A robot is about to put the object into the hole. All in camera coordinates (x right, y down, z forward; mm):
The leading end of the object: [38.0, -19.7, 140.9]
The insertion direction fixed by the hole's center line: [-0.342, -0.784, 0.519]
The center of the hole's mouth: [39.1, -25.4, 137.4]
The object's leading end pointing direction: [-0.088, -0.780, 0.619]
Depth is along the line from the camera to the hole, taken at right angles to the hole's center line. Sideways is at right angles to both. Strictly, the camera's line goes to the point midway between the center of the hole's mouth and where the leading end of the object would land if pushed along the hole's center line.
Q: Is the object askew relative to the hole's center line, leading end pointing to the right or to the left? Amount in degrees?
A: Right, 10°
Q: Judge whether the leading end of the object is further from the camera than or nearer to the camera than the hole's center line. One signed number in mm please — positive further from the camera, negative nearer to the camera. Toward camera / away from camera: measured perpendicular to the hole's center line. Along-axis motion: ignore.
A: +3.9
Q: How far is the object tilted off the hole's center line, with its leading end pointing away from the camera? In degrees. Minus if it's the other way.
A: +12
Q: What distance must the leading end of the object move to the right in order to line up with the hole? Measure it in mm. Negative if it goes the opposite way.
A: +5.0
